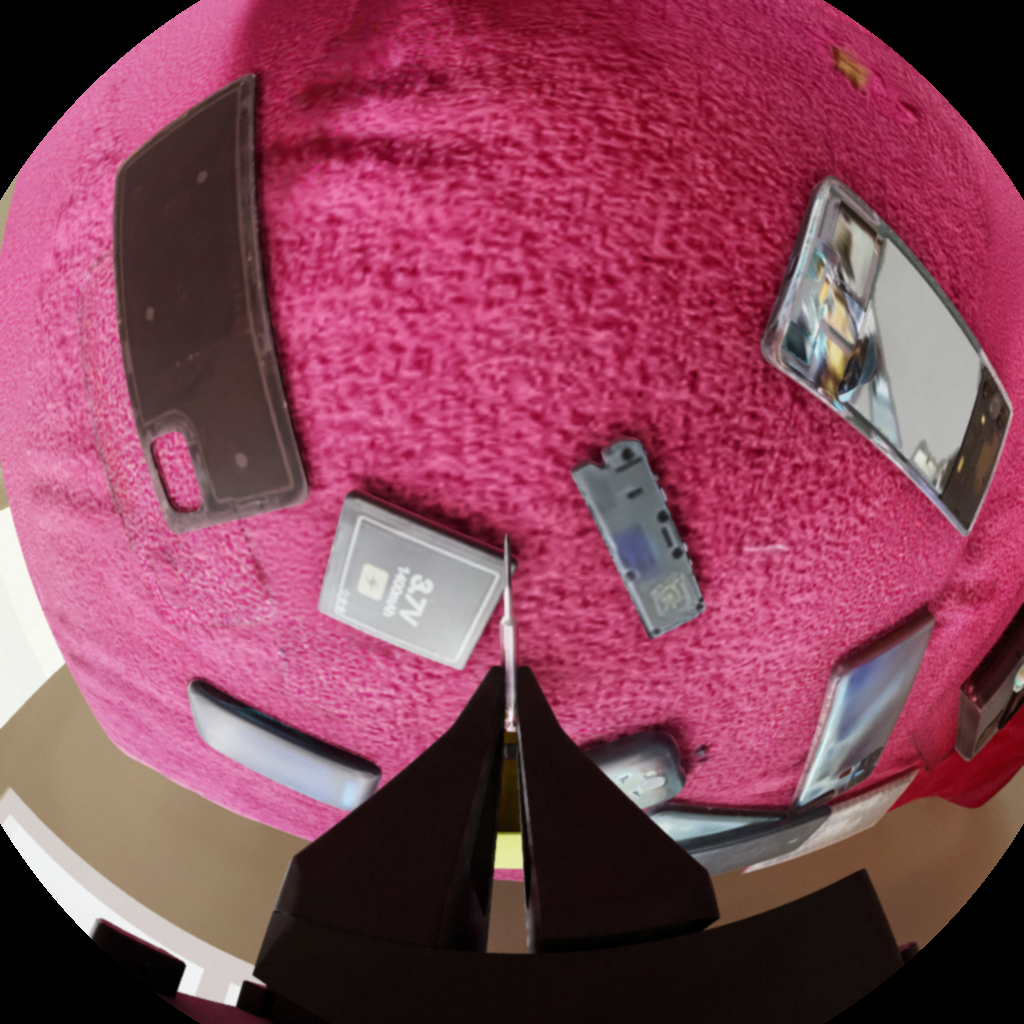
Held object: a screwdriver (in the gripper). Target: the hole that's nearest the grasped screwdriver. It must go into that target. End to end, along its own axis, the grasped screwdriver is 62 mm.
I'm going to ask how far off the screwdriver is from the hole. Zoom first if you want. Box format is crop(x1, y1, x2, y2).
crop(440, 650, 580, 790)
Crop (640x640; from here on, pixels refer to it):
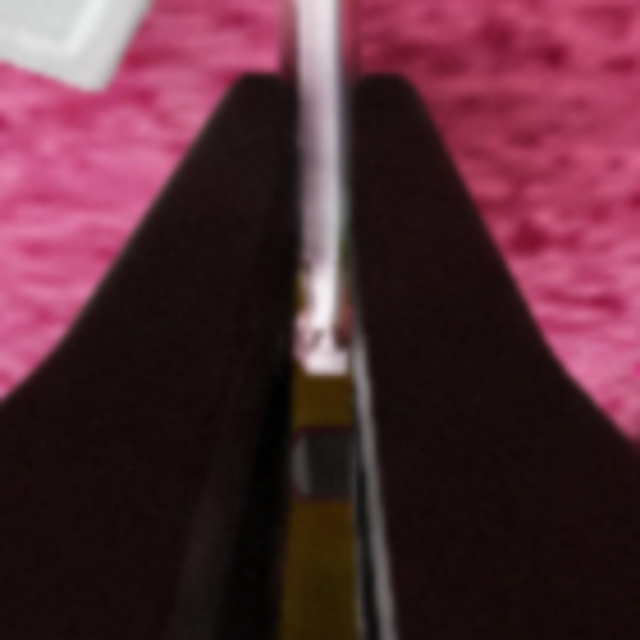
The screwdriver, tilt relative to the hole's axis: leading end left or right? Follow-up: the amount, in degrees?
left, 0.2°
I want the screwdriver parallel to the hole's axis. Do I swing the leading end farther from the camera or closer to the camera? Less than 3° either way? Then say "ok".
ok
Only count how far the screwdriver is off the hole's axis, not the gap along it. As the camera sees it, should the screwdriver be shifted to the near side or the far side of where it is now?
the near side
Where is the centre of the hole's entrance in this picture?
(327, 462)
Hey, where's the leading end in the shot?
(328, 355)
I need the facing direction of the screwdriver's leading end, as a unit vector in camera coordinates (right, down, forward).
[0.02, 0.93, 0.36]
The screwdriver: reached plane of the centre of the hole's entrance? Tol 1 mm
no
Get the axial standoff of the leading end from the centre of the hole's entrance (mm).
8.6 mm
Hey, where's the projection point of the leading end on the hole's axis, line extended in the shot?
(324, 385)
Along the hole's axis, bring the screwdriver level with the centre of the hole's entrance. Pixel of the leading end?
(331, 432)
